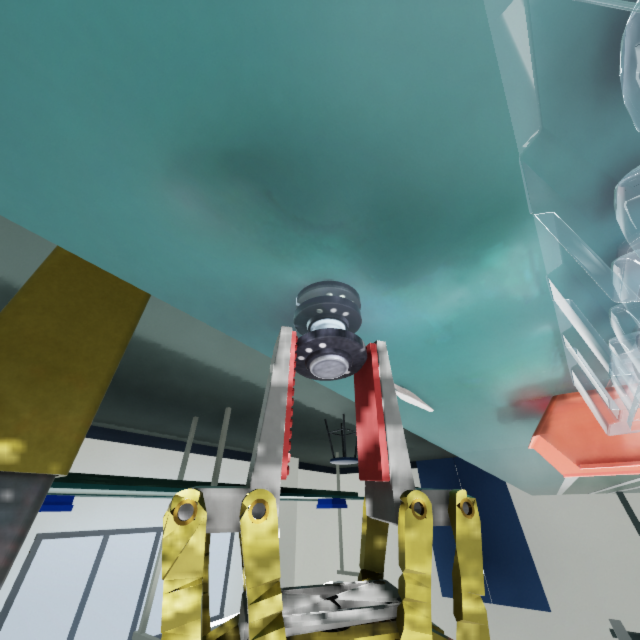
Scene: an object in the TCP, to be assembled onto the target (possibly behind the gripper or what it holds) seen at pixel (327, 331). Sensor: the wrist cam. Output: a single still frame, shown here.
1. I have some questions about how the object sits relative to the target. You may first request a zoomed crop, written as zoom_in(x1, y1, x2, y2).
zoom_in(270, 290, 390, 410)
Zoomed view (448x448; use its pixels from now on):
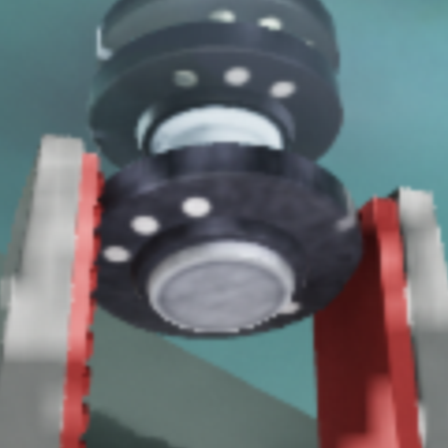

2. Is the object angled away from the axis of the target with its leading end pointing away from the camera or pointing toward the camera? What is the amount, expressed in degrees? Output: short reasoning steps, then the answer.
If it were straight, the object would be seen about 62° from end-on
It's seen about 54° from end-on
Its back end leans 62 - 54 = 8° toward the camera, so its leading end points away from the camera
Answer: Away, 8°

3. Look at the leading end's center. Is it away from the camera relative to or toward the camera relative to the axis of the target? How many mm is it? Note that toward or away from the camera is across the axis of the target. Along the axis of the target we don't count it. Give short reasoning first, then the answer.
Leading end at (217, 232), target at (216, 156)
Gap along the axis ≈ 13.6 mm
Pushed straight on, it lands at (214, 144)
Its miss has a component of 11.5 px toward the camera
Scale that way ≈ 3.94 px/mm
Offset = 11.5 / 3.94 = 2.9 mm
Answer: Toward, 2.9 mm

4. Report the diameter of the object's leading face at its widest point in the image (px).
280 px

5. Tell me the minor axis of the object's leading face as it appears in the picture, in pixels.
166 px

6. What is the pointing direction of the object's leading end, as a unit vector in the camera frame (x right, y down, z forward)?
[-0.03, -0.73, 0.68]

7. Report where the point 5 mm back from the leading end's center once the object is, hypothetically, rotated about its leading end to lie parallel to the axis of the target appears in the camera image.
(218, 267)
